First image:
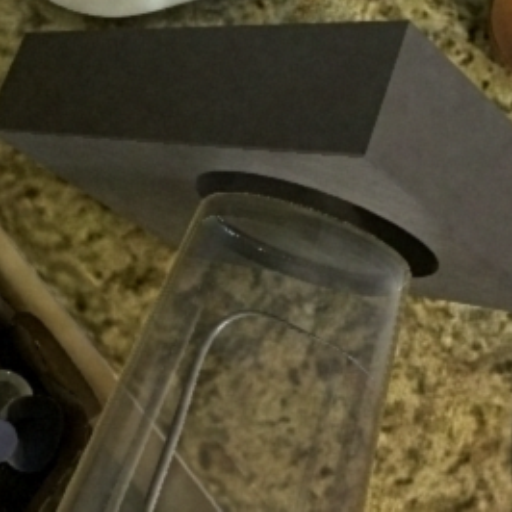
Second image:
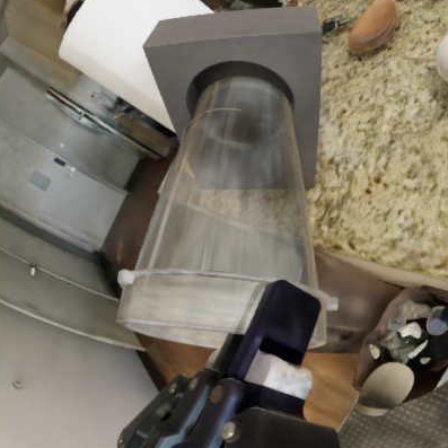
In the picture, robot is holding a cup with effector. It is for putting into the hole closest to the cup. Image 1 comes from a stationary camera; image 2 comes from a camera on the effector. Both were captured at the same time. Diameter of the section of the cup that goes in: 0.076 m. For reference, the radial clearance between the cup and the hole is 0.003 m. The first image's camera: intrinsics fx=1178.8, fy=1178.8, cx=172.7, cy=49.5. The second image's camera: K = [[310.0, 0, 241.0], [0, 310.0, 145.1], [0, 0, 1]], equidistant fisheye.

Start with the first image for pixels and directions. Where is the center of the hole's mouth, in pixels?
(313, 226)
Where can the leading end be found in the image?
(305, 234)
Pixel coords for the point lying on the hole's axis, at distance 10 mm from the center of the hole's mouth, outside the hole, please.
(303, 255)
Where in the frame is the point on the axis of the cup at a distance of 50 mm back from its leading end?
(256, 383)
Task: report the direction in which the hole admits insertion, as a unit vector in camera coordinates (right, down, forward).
[0.36, -0.87, 0.35]
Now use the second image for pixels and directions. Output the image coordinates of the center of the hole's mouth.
(239, 106)
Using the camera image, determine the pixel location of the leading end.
(243, 112)
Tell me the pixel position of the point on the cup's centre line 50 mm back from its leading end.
(238, 165)
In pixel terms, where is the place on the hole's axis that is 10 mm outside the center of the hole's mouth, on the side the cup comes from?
(238, 115)
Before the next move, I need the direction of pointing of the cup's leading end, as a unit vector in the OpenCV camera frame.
[0.07, -0.75, 0.66]
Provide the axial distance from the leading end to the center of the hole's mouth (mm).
2.1 mm
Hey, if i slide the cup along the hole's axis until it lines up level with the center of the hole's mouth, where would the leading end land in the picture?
(244, 110)
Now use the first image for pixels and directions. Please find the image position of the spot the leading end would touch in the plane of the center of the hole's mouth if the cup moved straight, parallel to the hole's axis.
(307, 228)
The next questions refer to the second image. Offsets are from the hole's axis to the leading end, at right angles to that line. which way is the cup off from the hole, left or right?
right
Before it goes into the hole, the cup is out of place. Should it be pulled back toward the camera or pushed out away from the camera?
Pulled back
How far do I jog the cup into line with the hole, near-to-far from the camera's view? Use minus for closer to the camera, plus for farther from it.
-3.6 mm
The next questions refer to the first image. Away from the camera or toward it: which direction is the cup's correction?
Toward the camera.
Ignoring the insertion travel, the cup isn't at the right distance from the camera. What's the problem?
It's too far from the camera.
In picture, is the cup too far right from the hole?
No
